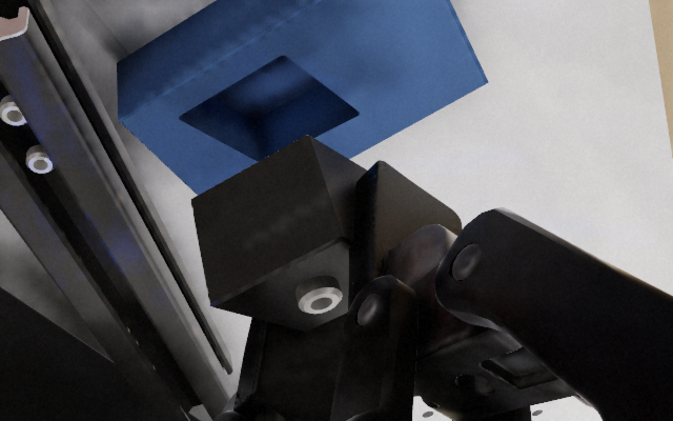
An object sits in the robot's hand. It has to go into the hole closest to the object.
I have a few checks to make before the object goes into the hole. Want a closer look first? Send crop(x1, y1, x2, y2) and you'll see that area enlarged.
crop(90, 50, 440, 400)
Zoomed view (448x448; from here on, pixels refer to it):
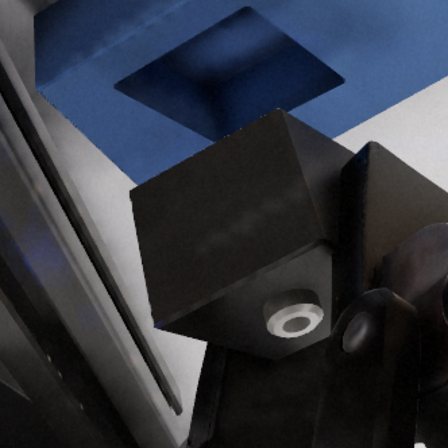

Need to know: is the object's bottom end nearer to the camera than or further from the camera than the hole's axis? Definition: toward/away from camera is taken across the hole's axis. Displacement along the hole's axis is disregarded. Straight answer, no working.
Nearer

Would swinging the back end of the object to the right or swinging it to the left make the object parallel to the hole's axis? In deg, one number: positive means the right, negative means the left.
-2

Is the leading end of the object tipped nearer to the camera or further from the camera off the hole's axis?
Nearer

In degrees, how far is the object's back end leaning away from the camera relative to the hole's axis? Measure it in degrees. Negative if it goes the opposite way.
6

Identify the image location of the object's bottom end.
(257, 177)

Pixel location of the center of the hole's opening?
(232, 83)

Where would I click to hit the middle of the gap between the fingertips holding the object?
(344, 251)

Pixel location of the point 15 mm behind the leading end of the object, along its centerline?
(279, 254)

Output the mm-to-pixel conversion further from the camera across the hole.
4.5

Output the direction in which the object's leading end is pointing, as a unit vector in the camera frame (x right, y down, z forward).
[-0.26, -0.76, 0.60]

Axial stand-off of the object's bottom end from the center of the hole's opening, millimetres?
24.6 mm

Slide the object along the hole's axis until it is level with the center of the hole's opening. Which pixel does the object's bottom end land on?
(232, 80)

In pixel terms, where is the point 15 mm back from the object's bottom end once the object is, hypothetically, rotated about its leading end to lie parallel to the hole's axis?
(275, 248)
